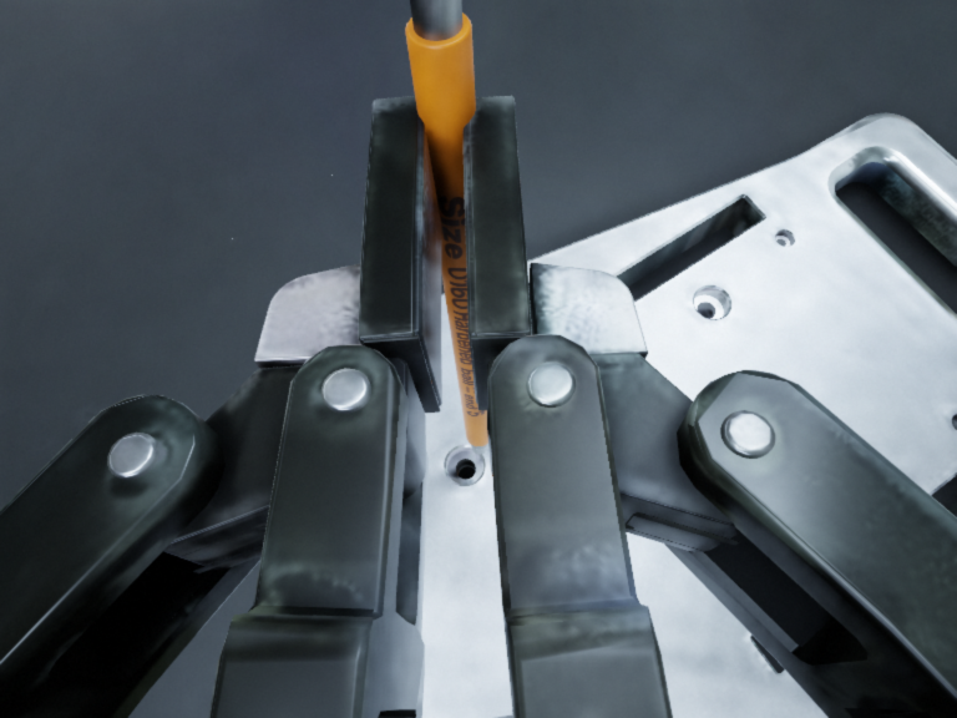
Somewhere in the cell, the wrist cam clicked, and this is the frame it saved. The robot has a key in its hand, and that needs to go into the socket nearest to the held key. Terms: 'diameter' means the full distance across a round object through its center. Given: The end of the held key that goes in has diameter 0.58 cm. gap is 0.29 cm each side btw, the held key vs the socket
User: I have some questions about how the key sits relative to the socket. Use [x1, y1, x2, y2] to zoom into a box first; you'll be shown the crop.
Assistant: [420, 410, 550, 540]
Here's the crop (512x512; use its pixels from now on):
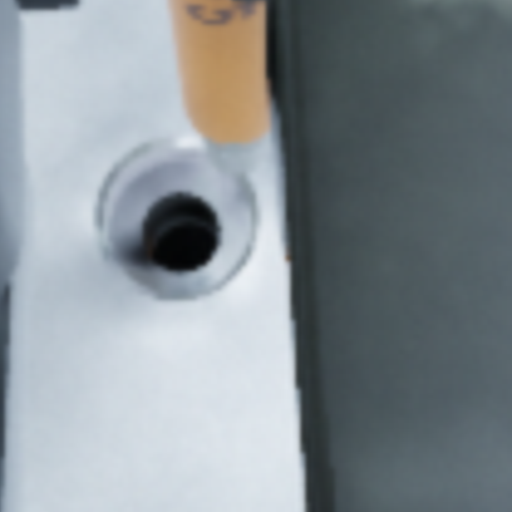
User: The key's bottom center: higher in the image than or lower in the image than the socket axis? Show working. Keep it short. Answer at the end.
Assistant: Bottom at (239, 150), socket at (176, 217)
Gap along the axis ≈ 3.1 mm
Pushed straight in, it lands at (240, 158)
Its miss has a component of 59.3 px up in the image
Scale that way ≈ 12.51 px/mm
Offset = 59.3 / 12.51 = 4.7 mm
Answer: higher
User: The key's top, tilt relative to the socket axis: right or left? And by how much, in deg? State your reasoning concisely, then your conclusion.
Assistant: Bottom at (239, 150)
20 mm back along its center line: (228, 53)
If it were straight, that would be at (231, 90)
The difference has a component of 3.0 px left
At about 14.03 px/mm, that's 3.0 / 14.03 = 0.2 mm
Its top leans asin(0.2 / 20) = 1° that way, so its bottom points right
Answer: 1° left
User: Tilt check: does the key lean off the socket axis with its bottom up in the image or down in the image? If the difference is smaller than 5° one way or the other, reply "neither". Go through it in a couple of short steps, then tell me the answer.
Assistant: Bottom at (239, 150)
20 mm back along its center line: (228, 53)
If it were straight, that would be at (231, 90)
The difference has a component of 38.0 px up in the image
At about 13.71 px/mm, that's 38.0 / 13.71 = 2.8 mm
Its top leans asin(2.8 / 20) = 8° that way, so its bottom points down in the image
Answer: down
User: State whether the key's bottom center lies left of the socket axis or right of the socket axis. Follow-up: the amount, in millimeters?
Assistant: 5.0 mm right
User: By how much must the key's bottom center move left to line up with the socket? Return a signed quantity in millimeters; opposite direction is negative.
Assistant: +5.0
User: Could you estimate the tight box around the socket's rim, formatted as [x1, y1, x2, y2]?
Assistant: [102, 143, 250, 293]
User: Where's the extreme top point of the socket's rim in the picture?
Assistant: (177, 143)
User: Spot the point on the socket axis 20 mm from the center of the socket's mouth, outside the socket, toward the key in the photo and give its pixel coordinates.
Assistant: (163, 166)
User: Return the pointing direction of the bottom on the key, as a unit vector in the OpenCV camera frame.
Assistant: [0.04, 0.47, 0.88]
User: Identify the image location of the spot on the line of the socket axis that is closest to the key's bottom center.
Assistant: (174, 210)
